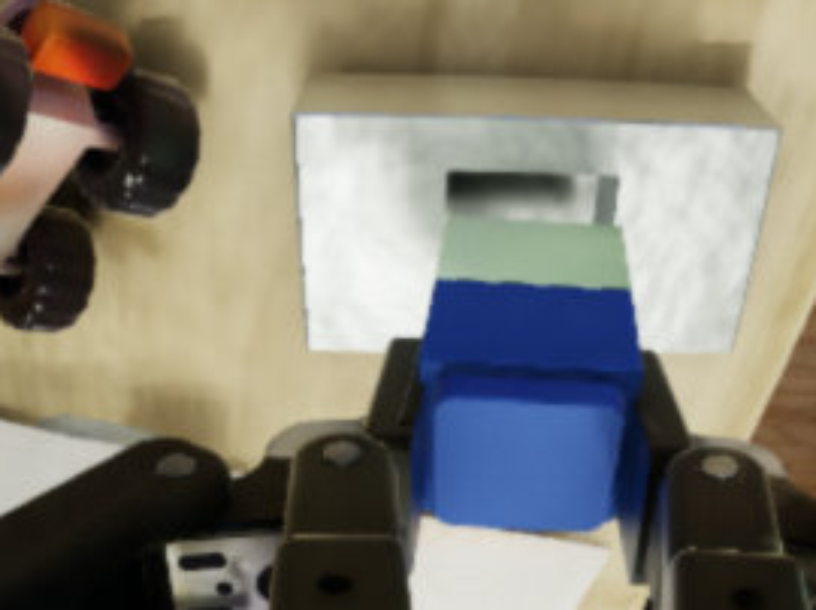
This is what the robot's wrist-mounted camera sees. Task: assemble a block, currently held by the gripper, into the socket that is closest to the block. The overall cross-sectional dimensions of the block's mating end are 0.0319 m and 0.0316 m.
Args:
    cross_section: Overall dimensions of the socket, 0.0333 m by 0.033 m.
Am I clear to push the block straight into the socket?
No. Tilt the block's rear end 6 degrees to the right, pivoting on its leading end. Move the block 1 mm to the right and 3 mm nearer to the camera. Then slide it straight in.
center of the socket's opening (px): (528, 249)
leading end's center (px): (529, 293)
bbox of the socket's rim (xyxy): [442, 170, 620, 319]
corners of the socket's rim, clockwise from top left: (446, 170), (620, 174), (600, 319), (442, 318)
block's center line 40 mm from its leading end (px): (528, 442)
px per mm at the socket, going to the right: 5.1
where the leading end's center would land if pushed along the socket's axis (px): (524, 262)
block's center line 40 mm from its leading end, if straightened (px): (555, 440)
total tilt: 6 degrees
